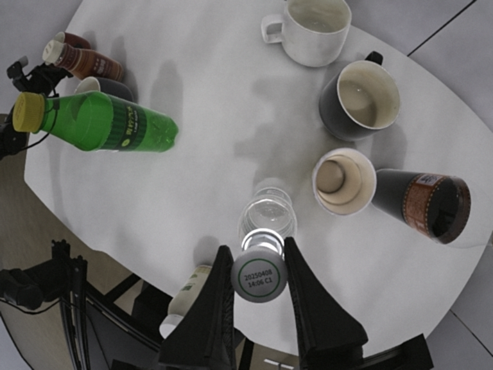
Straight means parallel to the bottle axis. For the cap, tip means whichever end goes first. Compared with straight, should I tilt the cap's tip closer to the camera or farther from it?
Closer to the camera.
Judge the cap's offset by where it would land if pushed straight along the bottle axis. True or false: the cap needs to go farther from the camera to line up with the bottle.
True
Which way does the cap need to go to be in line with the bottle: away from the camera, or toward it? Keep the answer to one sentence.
It needs to go away from the camera.
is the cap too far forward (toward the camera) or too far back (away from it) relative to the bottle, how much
too far forward, 3.4 mm
